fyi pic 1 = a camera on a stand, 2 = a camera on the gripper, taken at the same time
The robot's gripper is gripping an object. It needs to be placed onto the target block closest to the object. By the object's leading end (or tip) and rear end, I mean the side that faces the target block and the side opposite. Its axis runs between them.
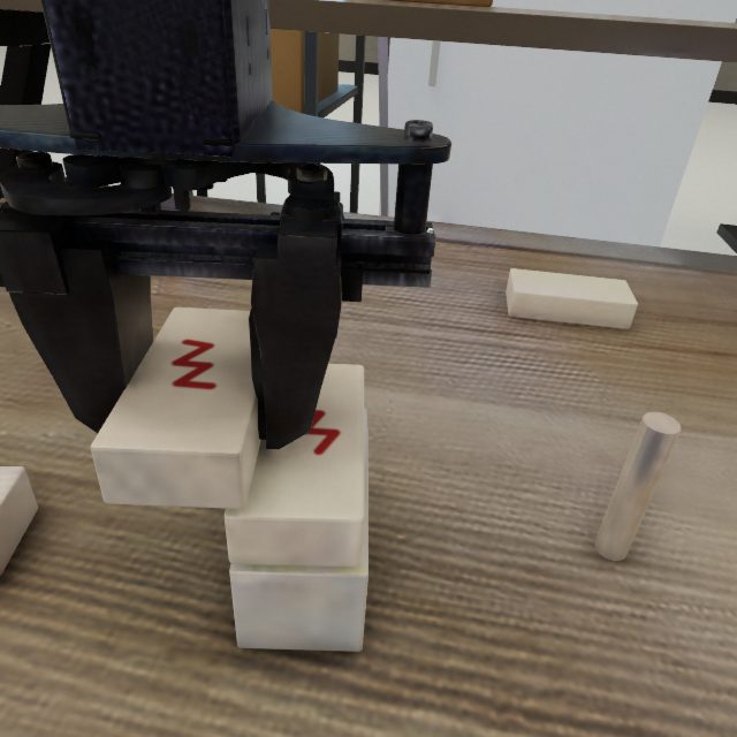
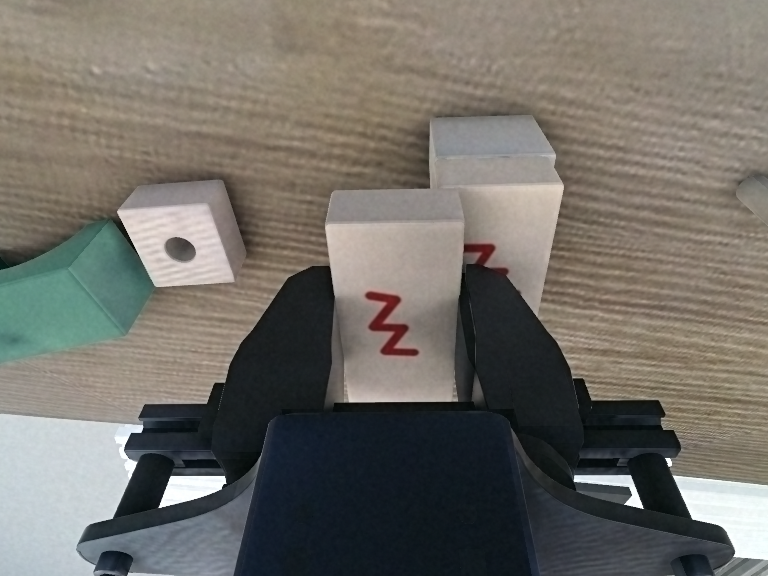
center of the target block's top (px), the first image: (306, 426)
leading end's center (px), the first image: (206, 418)
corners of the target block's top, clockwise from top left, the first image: (264, 358), (365, 363), (366, 521), (221, 516)
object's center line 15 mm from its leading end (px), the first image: (201, 367)
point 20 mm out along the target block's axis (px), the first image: (306, 357)
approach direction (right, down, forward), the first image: [-0.05, 0.84, 0.54]
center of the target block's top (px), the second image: (489, 288)
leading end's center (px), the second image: (397, 290)
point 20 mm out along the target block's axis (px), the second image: (502, 342)
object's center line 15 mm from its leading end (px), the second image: (397, 328)
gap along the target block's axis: 0.7 mm
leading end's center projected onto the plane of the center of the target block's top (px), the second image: (397, 288)
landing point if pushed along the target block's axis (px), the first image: (207, 420)

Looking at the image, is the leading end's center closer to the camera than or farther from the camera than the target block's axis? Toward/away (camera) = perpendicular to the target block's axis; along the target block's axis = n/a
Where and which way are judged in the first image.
farther

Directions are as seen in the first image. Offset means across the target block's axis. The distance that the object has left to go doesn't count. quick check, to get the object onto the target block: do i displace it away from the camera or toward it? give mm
toward the camera, 5.1 mm
